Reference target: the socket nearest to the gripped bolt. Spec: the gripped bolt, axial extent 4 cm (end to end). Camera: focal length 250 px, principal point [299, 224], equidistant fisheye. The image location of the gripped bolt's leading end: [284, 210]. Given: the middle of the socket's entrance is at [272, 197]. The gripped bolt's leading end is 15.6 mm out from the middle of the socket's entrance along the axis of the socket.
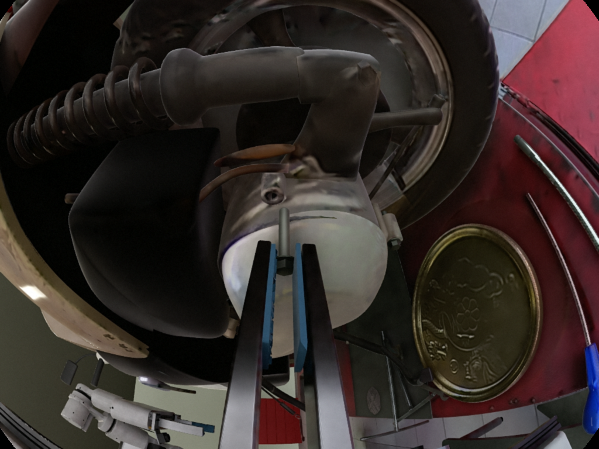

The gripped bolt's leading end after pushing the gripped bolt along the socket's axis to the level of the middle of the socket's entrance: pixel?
[283, 192]
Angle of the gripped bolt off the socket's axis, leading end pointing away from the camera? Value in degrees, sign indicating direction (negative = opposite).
0
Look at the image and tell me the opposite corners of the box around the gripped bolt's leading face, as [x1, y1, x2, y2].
[278, 206, 289, 214]
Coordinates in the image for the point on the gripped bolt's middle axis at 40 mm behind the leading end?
[284, 272]
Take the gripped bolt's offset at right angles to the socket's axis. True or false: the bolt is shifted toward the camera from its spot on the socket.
True
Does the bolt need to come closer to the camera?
No.
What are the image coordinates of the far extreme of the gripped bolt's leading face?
[284, 214]
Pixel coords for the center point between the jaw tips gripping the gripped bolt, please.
[285, 259]
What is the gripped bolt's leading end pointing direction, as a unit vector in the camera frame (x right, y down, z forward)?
[-0.04, -0.77, 0.64]
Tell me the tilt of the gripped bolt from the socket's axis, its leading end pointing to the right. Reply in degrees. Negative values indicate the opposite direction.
0
